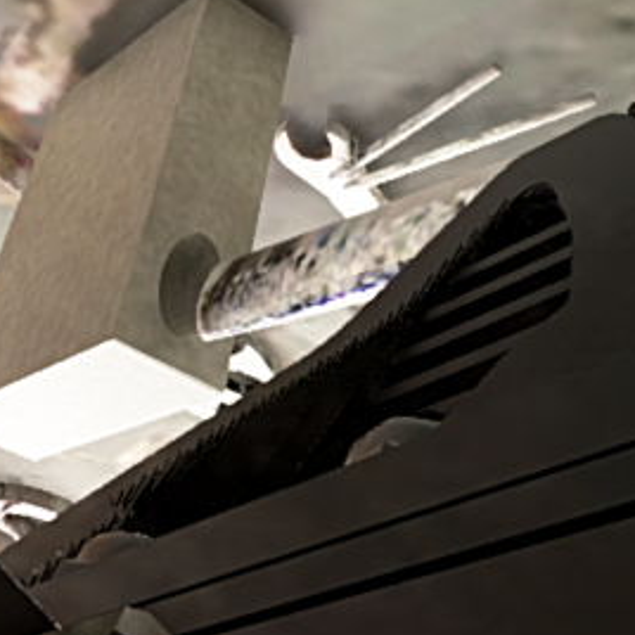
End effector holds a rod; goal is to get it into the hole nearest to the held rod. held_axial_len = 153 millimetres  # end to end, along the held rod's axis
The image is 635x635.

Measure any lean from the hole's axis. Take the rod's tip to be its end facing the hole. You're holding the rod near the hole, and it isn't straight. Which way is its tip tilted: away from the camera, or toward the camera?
away
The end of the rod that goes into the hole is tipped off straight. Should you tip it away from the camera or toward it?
toward
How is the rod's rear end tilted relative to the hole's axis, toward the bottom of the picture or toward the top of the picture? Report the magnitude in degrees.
Down, 3.4°
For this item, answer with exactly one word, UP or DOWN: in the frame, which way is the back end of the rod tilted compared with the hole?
DOWN
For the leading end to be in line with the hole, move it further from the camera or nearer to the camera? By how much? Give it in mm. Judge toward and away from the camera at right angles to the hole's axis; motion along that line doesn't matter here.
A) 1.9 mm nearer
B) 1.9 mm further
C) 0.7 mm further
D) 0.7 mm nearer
A
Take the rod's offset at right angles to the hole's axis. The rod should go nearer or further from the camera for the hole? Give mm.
Nearer, 1.9 mm.
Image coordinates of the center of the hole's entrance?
(191, 283)
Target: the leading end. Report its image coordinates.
(214, 301)
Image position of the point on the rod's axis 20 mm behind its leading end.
(289, 278)
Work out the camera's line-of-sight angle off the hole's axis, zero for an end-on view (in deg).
39.4°
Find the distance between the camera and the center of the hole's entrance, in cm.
16.8 cm
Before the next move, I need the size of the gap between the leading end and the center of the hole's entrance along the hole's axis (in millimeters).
1.4 mm
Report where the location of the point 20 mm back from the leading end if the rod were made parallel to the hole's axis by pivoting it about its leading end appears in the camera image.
(296, 265)
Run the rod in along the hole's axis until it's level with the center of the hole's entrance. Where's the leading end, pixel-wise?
(209, 303)
